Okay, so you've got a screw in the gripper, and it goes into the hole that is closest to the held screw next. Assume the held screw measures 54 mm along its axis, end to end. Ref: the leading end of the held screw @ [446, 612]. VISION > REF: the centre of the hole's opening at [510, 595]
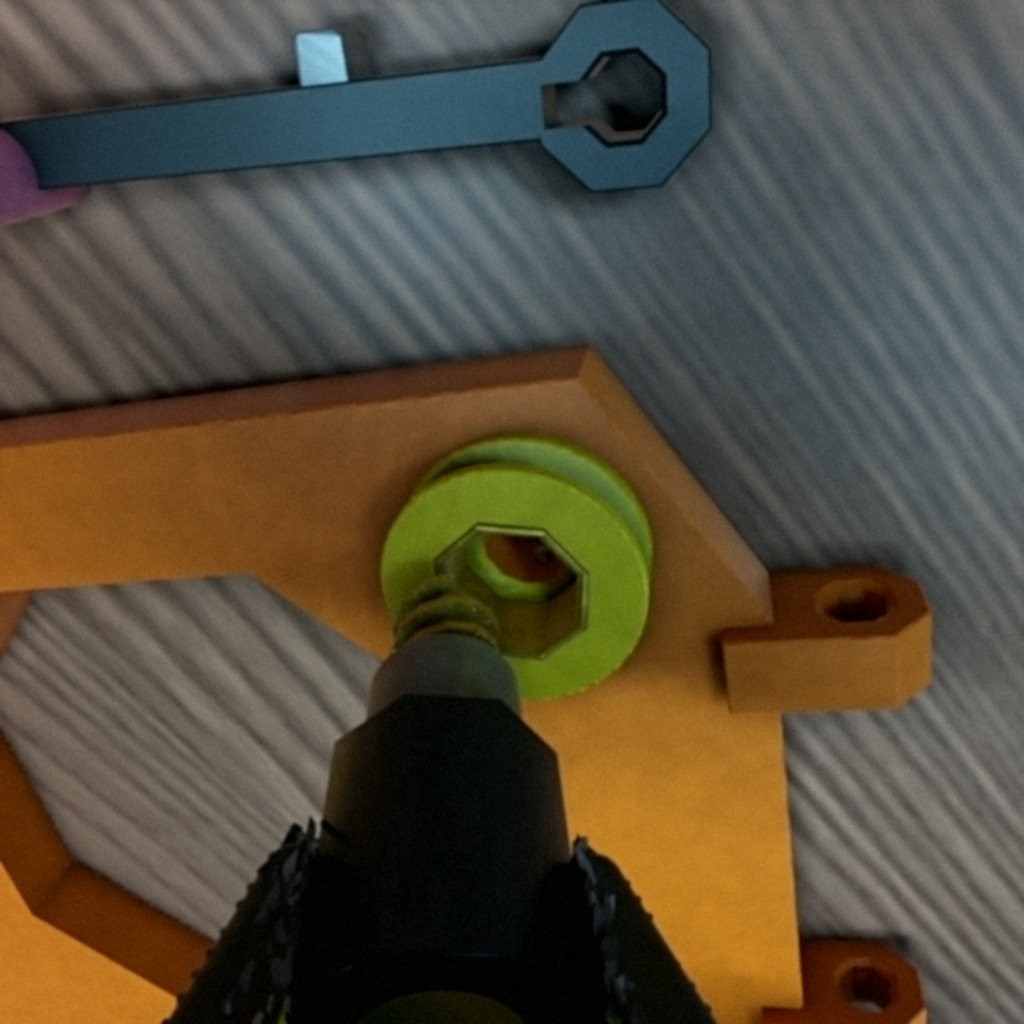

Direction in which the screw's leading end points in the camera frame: [-0.05, -0.47, 0.88]
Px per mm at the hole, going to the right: 8.0
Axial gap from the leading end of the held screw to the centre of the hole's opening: 5.1 mm
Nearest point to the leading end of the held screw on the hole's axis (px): [502, 618]
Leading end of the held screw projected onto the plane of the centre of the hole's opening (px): [456, 589]
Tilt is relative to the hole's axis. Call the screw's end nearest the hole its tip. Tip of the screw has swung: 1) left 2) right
1
